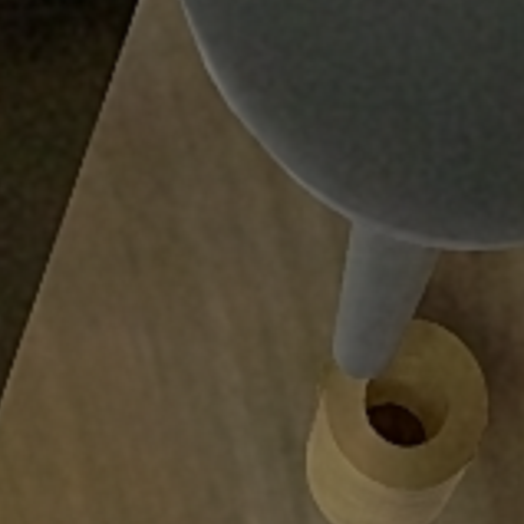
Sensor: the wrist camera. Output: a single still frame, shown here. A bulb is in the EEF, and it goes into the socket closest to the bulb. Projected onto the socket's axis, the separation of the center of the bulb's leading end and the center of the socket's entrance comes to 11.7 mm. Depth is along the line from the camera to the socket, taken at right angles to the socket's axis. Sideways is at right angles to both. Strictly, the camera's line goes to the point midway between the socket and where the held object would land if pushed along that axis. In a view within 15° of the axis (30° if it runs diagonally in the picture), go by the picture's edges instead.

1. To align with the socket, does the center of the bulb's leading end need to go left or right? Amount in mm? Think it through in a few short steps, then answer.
Leading end at [362, 353], socket at [407, 401]
Gap along the axis ≈ 11.7 mm
Pushed straight in, it lands at [351, 385]
Its miss has a component of 57.2 px left
Scale that way ≈ 9.12 px/mm
Offset = 57.2 / 9.12 = 6.3 mm
=> 6.3 mm right
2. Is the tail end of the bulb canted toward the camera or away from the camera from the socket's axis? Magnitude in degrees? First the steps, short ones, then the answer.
If it were straight, the bulb would be seen about 17° from end-on
It's seen about 26° from end-on
Its tail end leans 26 - 17 = 9° away from the camera, so its leading end points toward the camera
=> 9 deg away
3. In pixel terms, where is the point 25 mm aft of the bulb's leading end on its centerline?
[395, 234]
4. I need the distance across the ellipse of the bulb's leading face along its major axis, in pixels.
63
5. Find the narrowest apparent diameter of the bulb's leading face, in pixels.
61
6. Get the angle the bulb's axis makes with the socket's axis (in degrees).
9
